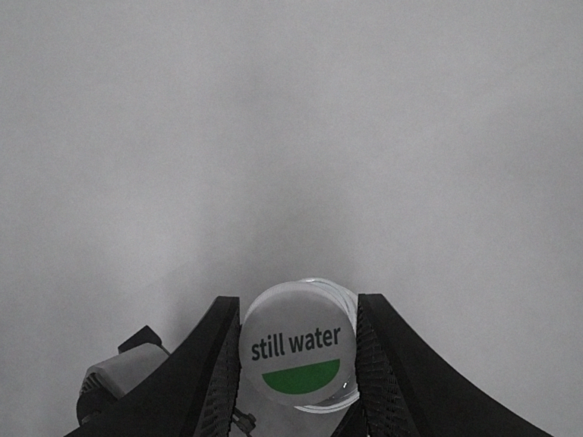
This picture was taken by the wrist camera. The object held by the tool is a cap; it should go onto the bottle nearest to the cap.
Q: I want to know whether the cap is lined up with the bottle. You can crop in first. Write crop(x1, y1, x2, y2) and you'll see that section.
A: crop(200, 177, 460, 437)
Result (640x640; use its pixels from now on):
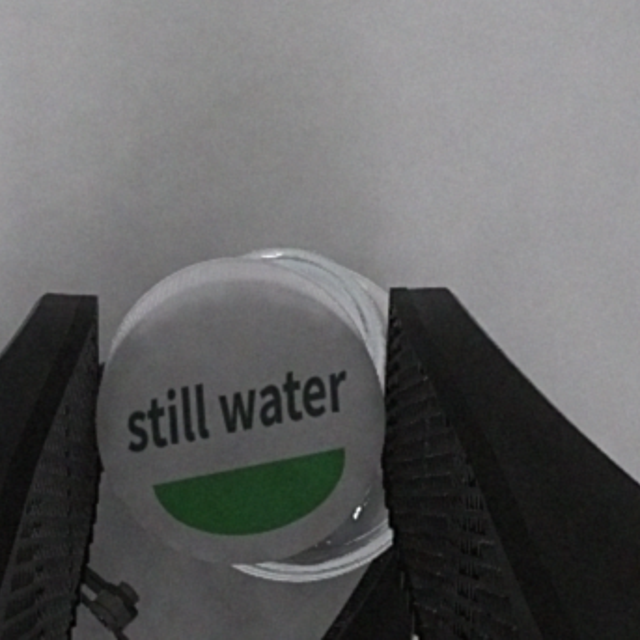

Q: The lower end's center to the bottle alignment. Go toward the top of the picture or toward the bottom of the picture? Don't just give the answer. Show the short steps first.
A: Lower end at [238, 390], bottle at [281, 339]
Gap along the axis ≈ 15.2 mm
Pushed straight on, it lands at [245, 408]
Its miss has a component of 69.0 px toward the bottom of the picture
Scale that way ≈ 7.81 px/mm
Offset = 69.0 / 7.81 = 8.8 mm
Answer: Up

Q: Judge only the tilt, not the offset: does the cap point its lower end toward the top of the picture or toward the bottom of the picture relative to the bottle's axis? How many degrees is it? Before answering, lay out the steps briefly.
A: Lower end at [238, 390]
10 mm back along its center line: [240, 419]
If it were straight, that would be at [232, 377]
The difference has a component of 41.4 px toward the bottom of the picture
At about 9.57 px/mm, that's 41.4 / 9.57 = 4.3 mm
Its back end leans asin(4.3 / 10) = 25° that way, so its lower end points toward the top of the picture
Answer: Up, 25°
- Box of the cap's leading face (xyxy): [102, 256, 373, 523]
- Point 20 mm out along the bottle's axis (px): [276, 305]
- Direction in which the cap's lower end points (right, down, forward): [-0.02, -0.04, 1.00]
